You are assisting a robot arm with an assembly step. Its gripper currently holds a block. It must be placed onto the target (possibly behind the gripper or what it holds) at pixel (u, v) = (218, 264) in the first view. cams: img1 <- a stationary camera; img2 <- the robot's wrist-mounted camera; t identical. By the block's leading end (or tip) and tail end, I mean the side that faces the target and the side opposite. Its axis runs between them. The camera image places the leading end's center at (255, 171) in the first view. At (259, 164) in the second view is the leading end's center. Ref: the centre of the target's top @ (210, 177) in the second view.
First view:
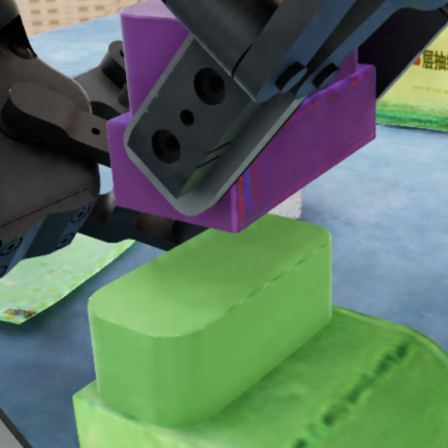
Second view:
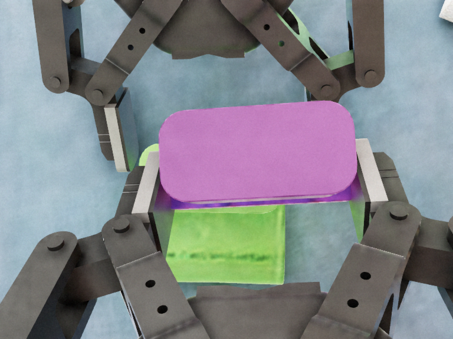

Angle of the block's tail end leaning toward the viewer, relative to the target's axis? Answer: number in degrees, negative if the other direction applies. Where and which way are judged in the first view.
+1

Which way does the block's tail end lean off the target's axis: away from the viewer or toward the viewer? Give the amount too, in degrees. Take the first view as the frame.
1° toward

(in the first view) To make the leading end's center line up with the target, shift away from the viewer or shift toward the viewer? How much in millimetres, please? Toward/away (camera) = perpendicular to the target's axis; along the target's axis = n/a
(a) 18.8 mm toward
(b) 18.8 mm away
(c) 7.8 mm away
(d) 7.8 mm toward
a

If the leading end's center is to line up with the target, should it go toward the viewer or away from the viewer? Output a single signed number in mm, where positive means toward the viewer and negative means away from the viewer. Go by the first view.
+18.8

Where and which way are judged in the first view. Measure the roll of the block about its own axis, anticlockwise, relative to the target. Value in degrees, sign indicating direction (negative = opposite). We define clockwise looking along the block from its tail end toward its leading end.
+4
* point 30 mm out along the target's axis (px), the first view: (211, 133)
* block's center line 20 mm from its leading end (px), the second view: (257, 159)
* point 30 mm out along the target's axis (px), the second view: (201, 171)
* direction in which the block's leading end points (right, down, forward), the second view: [0.09, 0.09, 0.99]
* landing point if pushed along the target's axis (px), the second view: (259, 168)
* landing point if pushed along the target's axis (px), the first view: (258, 228)

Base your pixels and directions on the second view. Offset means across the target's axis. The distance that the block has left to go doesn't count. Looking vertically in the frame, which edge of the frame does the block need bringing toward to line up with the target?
The bottom edge

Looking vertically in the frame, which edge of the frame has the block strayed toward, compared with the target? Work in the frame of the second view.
The top edge

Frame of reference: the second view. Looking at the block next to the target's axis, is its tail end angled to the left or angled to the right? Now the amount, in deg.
1° left
